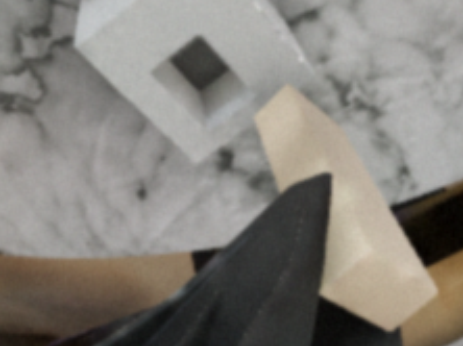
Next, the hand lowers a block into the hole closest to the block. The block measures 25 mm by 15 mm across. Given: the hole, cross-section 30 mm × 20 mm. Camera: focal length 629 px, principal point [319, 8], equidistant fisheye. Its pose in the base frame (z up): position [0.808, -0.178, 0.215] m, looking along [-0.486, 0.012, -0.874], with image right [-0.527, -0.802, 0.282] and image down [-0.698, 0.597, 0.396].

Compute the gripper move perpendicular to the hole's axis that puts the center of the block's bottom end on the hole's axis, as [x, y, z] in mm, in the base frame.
[21.0, 17.5, 0.0]
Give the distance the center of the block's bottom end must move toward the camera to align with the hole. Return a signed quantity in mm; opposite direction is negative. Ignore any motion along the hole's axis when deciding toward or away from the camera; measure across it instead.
13.8
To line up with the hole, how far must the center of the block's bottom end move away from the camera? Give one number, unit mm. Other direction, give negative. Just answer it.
-13.8
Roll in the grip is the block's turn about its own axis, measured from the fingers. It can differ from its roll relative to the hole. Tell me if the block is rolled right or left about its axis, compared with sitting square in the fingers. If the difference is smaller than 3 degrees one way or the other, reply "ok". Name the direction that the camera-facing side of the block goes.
Left
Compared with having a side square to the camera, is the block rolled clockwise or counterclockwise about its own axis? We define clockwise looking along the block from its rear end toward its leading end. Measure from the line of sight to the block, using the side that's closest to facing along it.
Counterclockwise
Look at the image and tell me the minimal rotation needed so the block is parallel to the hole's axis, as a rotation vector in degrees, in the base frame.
[-1, -4, 0]
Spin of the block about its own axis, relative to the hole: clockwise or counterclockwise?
Counterclockwise
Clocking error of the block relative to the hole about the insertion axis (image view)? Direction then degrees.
CCW 8.6 deg
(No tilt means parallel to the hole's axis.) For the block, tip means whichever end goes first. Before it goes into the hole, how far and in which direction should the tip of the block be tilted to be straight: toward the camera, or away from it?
4.3° toward the camera
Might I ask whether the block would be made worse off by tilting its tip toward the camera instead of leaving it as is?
No
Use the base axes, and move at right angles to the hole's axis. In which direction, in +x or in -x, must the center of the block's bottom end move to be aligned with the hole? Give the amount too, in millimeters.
+x, 21.0 mm
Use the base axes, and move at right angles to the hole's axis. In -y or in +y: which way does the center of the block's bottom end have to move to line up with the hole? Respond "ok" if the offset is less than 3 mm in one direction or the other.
+y
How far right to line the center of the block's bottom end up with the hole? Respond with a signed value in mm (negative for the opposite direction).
-23.5
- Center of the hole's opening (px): [204, 84]
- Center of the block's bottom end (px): [298, 122]
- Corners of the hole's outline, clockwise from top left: [148, 72], [199, 33], [256, 96], [208, 131]
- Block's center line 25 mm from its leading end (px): [319, 167]
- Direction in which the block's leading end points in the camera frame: [-0.26, -0.33, 0.91]
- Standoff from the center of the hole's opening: 16.4 mm
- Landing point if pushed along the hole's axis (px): [285, 94]
